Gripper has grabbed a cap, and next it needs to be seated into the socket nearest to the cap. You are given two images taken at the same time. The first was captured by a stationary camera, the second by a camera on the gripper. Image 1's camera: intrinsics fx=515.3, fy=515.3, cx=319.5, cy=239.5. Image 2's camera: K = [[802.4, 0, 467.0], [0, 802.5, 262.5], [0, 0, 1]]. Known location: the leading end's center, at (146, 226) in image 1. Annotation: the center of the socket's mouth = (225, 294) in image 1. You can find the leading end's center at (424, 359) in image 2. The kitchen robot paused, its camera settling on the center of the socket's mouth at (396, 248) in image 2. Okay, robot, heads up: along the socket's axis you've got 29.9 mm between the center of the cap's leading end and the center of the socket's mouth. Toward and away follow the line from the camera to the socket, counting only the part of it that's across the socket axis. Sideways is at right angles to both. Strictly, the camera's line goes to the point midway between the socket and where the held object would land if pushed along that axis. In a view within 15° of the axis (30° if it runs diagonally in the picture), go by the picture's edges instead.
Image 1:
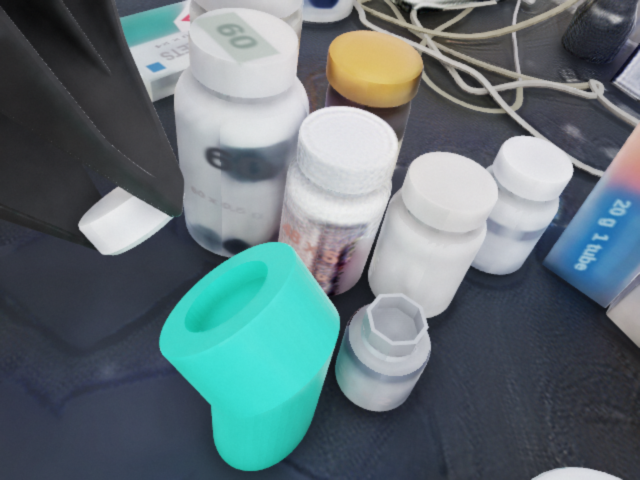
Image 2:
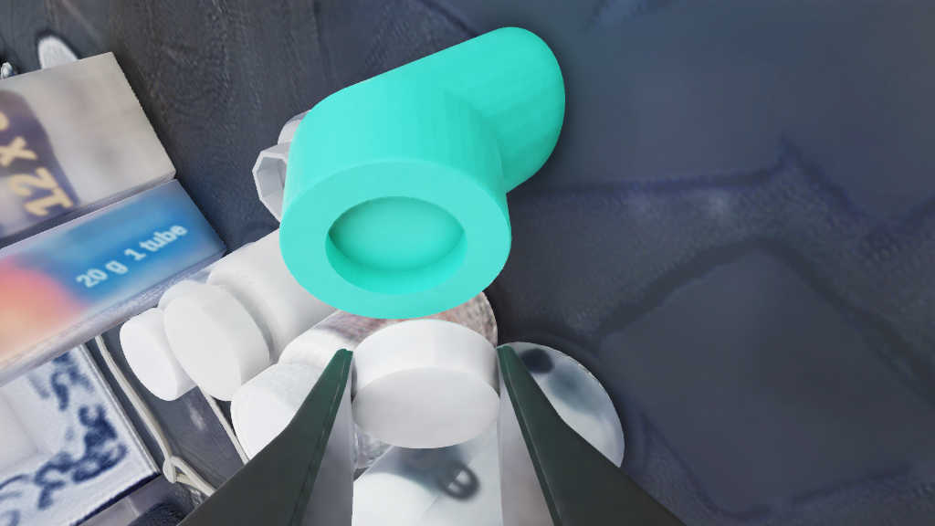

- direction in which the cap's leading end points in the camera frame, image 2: [-0.05, -0.74, 0.67]
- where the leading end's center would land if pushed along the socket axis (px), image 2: (419, 242)

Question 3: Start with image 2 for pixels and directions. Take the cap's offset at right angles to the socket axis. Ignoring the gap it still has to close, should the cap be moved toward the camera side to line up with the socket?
No

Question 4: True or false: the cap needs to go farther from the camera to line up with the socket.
True
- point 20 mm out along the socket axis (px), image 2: (398, 323)

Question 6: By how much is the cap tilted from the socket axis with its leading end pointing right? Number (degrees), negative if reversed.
1
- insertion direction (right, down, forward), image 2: [-0.07, -0.74, 0.67]
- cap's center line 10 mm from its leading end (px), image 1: (122, 197)
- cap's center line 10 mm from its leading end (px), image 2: (425, 406)

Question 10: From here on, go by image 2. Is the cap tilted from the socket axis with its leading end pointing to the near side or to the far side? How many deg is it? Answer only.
0°
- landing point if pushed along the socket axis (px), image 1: (211, 302)

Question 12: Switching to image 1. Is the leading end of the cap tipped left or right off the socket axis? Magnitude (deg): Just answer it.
left, 1°
